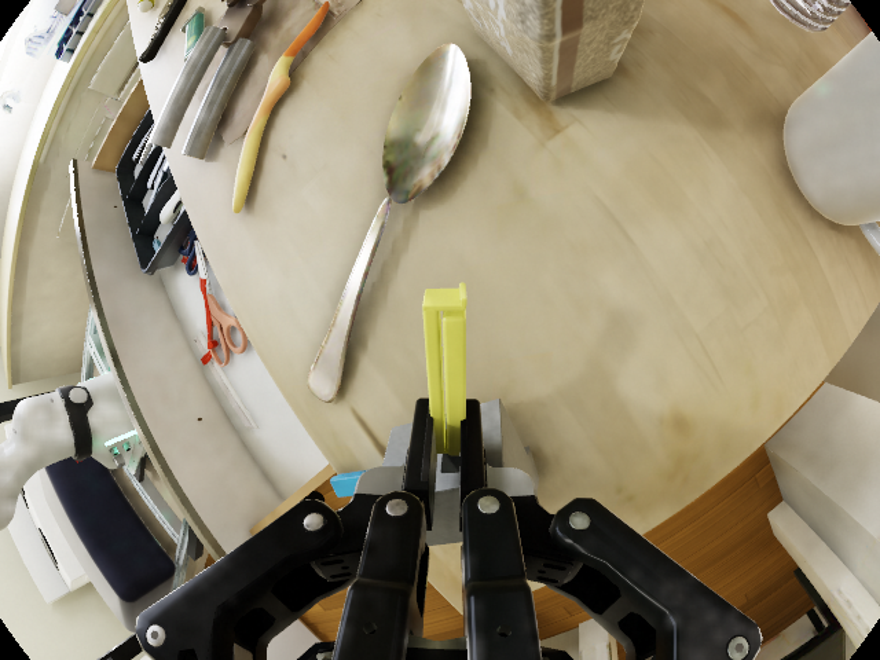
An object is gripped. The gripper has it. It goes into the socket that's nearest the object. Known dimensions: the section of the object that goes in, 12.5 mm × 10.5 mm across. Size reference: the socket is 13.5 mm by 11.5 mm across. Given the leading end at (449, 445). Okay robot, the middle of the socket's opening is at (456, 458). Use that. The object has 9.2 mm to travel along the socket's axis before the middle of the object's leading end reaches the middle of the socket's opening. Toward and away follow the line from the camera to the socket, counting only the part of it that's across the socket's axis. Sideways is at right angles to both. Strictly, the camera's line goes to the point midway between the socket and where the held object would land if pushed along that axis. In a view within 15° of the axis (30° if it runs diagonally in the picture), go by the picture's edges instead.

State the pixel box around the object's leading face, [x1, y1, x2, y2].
[433, 432, 464, 458]

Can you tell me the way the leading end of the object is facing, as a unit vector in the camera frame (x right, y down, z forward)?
[0.04, 0.87, 0.50]

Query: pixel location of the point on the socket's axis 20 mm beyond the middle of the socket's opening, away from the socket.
(431, 422)

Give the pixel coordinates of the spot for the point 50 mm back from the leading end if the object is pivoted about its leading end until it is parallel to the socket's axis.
(372, 327)

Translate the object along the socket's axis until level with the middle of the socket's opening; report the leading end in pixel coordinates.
(460, 460)

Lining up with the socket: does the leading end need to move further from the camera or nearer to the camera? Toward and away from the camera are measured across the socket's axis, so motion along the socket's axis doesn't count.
further

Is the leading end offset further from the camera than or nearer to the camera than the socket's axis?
nearer

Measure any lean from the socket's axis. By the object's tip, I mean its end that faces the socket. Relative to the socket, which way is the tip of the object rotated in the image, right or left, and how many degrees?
Left, 20.8 degrees

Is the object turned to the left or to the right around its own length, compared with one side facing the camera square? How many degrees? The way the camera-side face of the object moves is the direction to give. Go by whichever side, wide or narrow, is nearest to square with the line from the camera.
left, 2.4°

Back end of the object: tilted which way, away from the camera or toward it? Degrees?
Toward the camera, 9.8°

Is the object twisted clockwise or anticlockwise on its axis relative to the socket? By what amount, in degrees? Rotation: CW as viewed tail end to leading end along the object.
anticlockwise, 3.1°

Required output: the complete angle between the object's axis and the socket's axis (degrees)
22.9°
